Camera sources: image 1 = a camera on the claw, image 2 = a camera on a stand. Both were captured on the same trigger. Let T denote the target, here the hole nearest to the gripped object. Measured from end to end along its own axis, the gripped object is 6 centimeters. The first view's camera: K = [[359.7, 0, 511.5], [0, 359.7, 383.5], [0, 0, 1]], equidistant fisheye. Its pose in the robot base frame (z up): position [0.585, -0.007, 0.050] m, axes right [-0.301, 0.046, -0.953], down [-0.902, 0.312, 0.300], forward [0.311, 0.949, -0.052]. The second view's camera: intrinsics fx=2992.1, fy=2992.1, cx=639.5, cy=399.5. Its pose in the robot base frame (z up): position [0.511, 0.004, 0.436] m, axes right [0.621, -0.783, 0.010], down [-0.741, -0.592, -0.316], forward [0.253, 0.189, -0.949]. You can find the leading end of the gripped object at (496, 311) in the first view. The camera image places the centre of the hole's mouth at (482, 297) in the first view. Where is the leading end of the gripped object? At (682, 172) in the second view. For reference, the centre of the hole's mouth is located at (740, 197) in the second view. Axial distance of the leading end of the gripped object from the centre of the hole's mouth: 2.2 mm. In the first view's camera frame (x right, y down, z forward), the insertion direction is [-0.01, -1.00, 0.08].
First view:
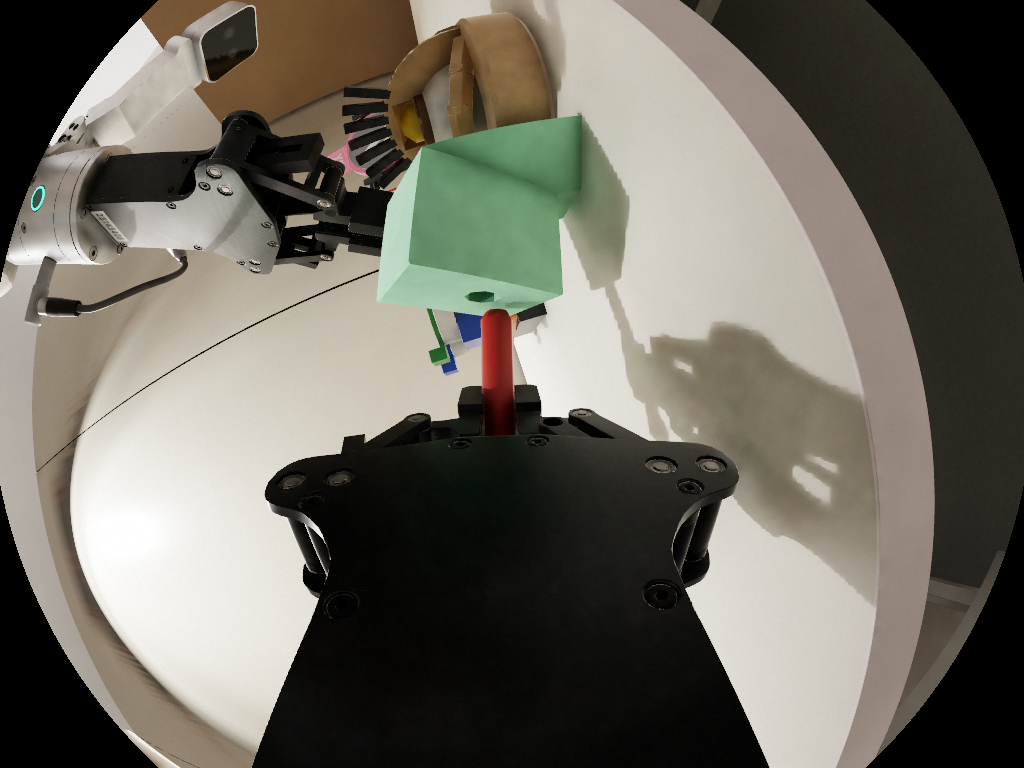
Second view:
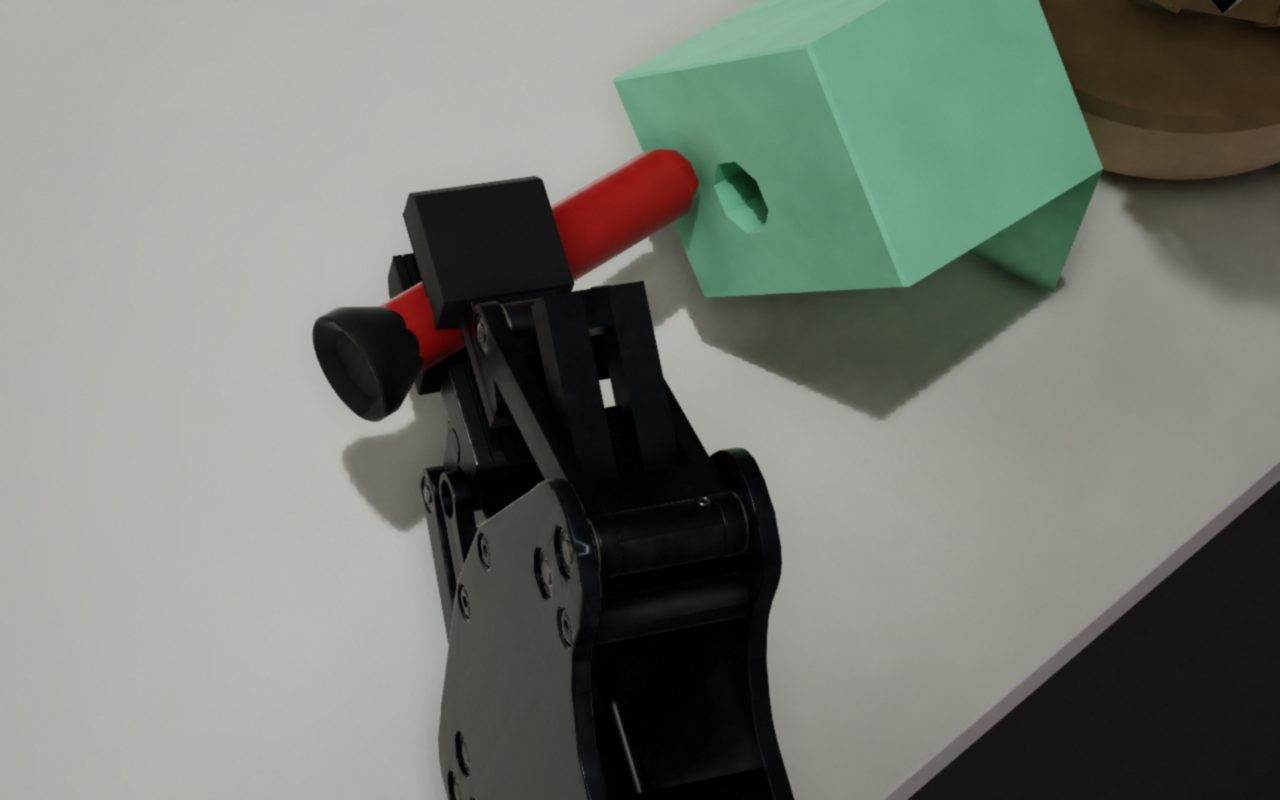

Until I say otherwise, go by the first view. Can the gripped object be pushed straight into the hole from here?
No. Shift the gripped object 4.5 mm left and 9.0 mm closer to the camera. Then guide it straight in.
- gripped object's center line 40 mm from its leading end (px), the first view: (499, 430)
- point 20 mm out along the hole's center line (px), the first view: (482, 359)
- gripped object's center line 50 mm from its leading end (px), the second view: (406, 335)
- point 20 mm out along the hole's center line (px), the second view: (633, 259)
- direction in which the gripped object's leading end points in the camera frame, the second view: [0.75, -0.47, 0.46]
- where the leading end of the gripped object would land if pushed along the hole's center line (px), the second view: (693, 166)
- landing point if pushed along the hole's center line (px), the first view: (496, 305)
